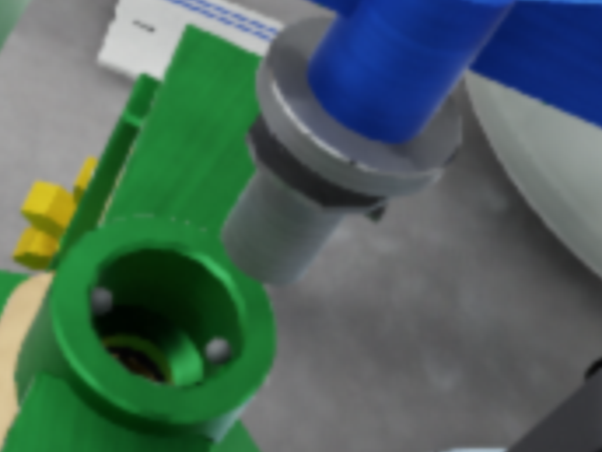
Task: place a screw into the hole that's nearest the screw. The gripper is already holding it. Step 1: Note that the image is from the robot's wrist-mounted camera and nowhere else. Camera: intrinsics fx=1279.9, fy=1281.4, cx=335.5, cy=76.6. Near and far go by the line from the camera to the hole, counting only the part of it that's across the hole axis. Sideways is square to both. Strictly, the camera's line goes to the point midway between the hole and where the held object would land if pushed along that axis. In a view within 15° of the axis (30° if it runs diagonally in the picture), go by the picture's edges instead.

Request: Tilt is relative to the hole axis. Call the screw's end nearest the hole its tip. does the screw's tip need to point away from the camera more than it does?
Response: yes
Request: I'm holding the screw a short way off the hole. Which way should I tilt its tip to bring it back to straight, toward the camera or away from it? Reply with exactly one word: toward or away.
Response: away
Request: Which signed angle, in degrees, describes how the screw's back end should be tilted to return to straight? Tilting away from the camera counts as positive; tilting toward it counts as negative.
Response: -4°
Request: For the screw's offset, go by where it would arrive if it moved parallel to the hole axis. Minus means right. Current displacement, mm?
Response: -5.9 mm
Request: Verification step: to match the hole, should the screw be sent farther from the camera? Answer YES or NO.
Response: NO
